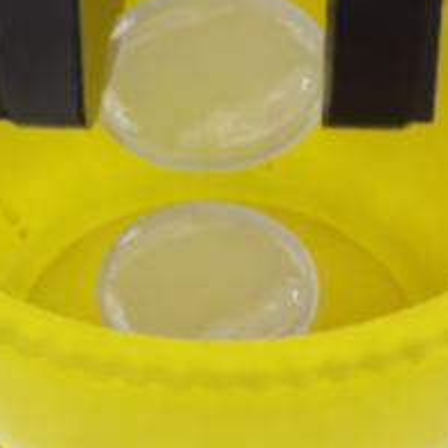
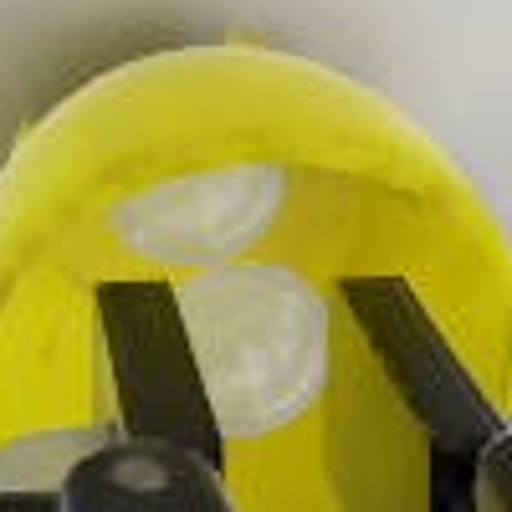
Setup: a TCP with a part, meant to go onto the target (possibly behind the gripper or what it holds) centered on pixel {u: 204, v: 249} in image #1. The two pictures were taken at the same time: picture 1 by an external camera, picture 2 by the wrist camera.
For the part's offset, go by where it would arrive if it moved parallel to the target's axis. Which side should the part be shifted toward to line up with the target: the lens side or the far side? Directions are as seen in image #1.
the far side
